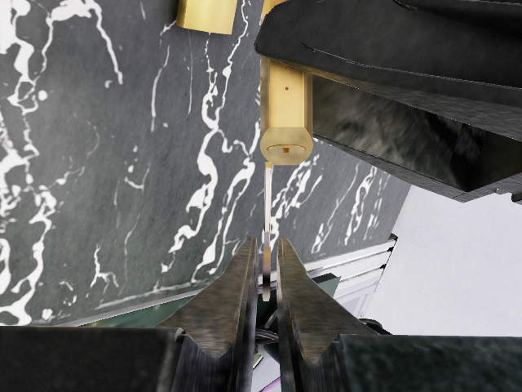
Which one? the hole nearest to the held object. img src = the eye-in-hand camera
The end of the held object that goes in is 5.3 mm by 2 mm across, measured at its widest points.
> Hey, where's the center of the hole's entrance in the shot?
(286, 150)

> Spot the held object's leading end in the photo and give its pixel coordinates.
(268, 162)

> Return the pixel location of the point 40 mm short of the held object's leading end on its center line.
(266, 294)

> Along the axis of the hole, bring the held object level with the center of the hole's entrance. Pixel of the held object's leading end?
(268, 150)

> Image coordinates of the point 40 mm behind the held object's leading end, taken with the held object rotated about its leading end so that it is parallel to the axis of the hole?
(267, 298)

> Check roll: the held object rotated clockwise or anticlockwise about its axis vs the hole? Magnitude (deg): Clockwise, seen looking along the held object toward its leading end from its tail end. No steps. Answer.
clockwise, 1 degree

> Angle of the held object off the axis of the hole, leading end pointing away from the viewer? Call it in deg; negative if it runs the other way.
-9

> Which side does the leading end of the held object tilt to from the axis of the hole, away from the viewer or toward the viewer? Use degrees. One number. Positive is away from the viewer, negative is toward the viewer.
-9

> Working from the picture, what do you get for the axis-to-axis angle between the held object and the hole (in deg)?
9 degrees
